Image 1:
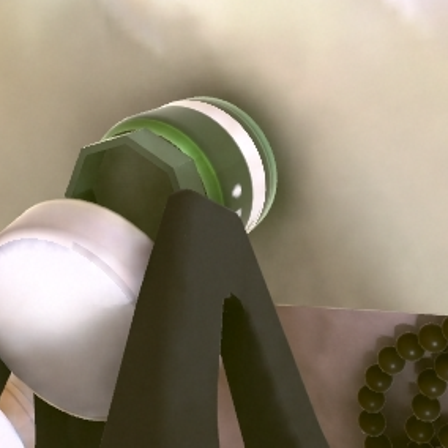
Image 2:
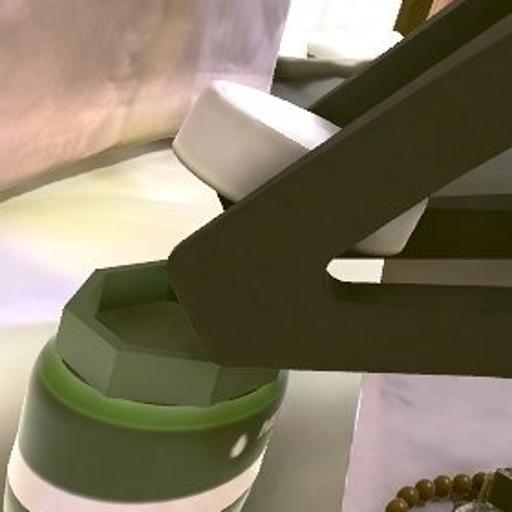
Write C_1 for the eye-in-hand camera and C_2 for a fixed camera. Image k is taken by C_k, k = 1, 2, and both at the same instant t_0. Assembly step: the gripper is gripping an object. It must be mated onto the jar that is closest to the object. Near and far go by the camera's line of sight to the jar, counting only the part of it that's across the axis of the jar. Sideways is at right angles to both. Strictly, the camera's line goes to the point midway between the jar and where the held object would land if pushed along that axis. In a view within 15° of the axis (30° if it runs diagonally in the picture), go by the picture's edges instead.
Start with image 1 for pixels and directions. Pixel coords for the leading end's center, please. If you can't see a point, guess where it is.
[94, 293]
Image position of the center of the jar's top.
[125, 211]
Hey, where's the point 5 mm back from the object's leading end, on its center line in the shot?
[76, 311]
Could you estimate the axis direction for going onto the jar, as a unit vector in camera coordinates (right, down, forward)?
[0.60, -0.19, 0.77]
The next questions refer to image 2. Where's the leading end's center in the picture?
[297, 197]
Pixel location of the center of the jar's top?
[193, 305]
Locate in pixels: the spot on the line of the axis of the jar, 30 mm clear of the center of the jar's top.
[254, 91]
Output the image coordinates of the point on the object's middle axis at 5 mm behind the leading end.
[314, 165]
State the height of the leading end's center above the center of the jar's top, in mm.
16.9
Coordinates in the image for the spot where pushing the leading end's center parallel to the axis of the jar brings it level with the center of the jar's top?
[264, 303]
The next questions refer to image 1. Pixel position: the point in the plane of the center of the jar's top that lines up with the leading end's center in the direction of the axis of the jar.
[157, 256]
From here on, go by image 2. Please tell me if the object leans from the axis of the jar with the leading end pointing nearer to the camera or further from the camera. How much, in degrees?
2 degrees nearer
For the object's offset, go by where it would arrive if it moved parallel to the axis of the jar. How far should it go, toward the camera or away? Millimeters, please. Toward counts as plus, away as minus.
+3.5 mm
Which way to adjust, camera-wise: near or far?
Near.
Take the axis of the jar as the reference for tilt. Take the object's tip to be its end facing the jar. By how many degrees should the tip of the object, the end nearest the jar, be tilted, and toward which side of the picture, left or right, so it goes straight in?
10° to the right
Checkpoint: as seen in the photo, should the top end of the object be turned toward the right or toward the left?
left
